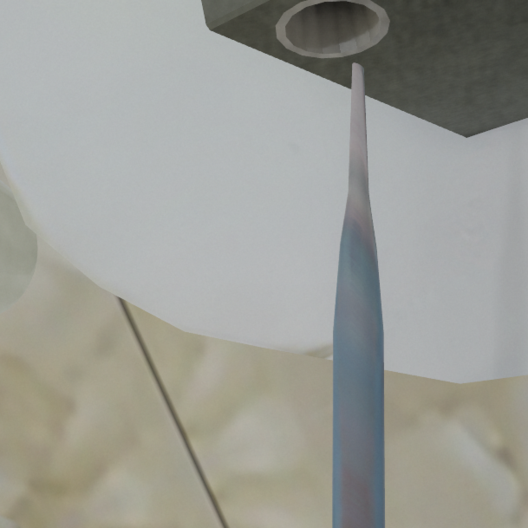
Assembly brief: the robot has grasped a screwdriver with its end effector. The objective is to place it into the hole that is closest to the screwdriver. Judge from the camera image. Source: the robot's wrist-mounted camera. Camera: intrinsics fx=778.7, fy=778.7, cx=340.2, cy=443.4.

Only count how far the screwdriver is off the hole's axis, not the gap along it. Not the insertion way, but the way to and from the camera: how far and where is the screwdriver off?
1.6 mm too far from the camera
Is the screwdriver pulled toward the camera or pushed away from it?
pushed
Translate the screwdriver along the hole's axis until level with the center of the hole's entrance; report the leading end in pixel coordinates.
(351,31)
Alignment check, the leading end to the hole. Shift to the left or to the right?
Left
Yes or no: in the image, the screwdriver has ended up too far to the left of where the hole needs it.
No
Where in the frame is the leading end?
(358,66)
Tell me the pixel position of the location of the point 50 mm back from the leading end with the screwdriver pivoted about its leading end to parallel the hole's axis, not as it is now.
(428,467)
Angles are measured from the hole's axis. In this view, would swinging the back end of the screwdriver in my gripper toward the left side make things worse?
Yes
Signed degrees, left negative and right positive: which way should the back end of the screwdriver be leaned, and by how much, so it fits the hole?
+10°
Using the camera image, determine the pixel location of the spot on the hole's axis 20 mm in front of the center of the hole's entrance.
(363,198)
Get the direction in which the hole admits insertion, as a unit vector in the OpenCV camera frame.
[-0.18, -0.98, -0.10]
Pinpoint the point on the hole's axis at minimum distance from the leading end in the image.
(340,65)
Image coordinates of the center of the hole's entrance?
(333,29)
